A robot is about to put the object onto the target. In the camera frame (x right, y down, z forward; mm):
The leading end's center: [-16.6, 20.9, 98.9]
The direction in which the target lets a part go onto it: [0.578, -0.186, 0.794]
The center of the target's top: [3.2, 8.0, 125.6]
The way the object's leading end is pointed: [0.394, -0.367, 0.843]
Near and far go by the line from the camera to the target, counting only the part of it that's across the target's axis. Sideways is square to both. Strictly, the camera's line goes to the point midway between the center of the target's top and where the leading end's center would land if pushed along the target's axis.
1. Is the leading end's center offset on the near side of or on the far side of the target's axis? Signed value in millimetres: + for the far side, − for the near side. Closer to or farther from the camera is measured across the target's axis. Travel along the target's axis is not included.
2.8

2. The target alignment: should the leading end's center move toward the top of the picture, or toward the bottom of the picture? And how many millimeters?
Up, 5.9 mm

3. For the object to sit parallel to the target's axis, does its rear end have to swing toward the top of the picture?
Yes

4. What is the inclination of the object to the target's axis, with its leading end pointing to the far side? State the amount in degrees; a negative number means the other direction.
5
